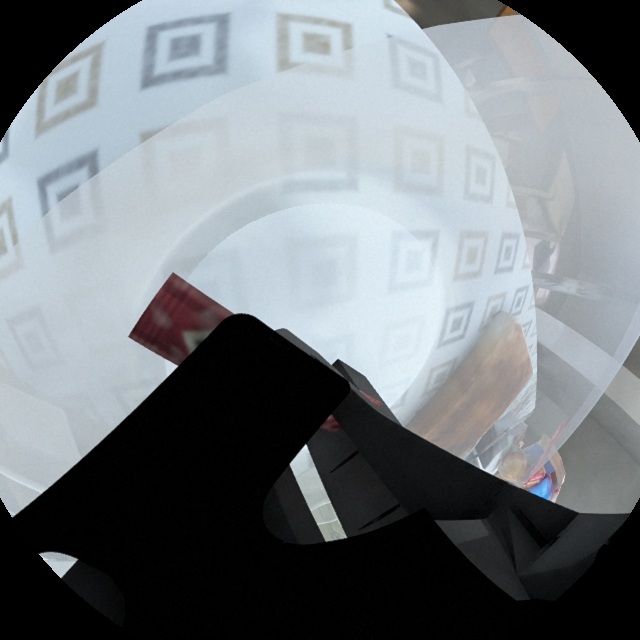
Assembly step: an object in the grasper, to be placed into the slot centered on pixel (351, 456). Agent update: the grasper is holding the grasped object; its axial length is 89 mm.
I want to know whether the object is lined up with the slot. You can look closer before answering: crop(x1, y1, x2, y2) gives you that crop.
crop(70, 170, 430, 530)
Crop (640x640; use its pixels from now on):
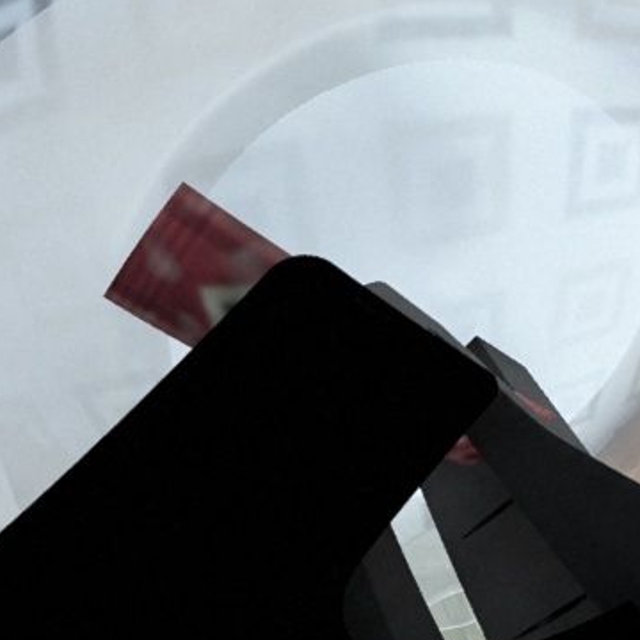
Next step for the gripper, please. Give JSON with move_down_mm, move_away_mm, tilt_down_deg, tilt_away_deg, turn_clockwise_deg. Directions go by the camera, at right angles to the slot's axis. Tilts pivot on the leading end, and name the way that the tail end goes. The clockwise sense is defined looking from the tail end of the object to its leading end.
{"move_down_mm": 16.4, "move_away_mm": 0.4, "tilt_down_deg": 1, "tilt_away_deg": -1, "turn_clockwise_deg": 0}
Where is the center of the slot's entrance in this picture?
[500, 509]
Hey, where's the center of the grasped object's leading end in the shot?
[511, 442]
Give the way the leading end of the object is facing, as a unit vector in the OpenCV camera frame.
[0.66, 0.51, 0.55]
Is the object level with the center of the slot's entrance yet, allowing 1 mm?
No
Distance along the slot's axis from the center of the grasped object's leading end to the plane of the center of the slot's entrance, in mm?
5 mm
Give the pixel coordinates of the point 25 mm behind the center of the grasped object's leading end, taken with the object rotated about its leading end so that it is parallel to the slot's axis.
[441, 414]
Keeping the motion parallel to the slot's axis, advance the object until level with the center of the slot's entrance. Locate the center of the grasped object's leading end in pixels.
[521, 446]
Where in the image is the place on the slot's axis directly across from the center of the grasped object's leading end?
[489, 507]
